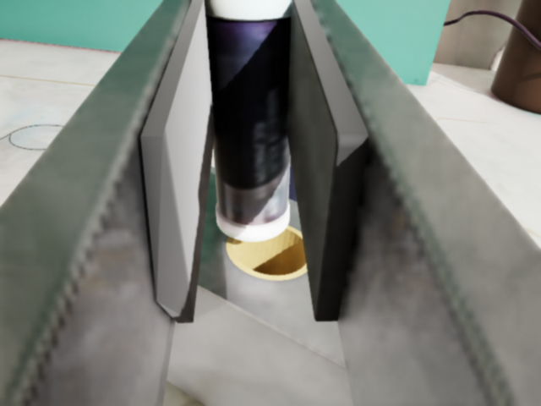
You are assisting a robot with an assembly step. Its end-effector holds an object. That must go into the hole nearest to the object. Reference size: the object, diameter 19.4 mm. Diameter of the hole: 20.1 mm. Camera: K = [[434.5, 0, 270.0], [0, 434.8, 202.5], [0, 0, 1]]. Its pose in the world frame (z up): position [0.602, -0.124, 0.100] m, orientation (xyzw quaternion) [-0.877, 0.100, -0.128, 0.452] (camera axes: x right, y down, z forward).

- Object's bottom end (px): (253, 219)
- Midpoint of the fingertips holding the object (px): (251, 71)
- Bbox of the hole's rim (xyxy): [233, 224, 308, 275]
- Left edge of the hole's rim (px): (233, 242)
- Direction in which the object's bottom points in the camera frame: [-0.01, 0.80, 0.59]
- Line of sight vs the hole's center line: 50.2 degrees
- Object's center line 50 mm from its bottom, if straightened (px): (280, 22)
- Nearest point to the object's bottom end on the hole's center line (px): (273, 235)
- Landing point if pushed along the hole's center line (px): (251, 231)
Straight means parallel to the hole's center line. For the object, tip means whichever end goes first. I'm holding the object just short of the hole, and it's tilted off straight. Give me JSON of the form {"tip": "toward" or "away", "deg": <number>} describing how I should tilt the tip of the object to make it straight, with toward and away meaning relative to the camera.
{"tip": "toward", "deg": 2.6}
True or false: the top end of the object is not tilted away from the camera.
True
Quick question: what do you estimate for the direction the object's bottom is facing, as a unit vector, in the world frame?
[0.12, 0.00, -0.99]
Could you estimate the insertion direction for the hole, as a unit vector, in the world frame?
[0.00, 0.00, -1.00]
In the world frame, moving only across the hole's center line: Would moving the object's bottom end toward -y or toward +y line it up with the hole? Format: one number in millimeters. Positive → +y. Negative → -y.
-7
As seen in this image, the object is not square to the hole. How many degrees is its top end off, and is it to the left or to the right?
6.6 degrees, to the left
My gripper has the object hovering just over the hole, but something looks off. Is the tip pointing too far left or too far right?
Too far right.
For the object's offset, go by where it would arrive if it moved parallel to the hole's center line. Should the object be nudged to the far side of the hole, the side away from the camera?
No
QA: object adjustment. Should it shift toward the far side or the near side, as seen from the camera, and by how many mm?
Near side, 6 mm
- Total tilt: 7.1 degrees
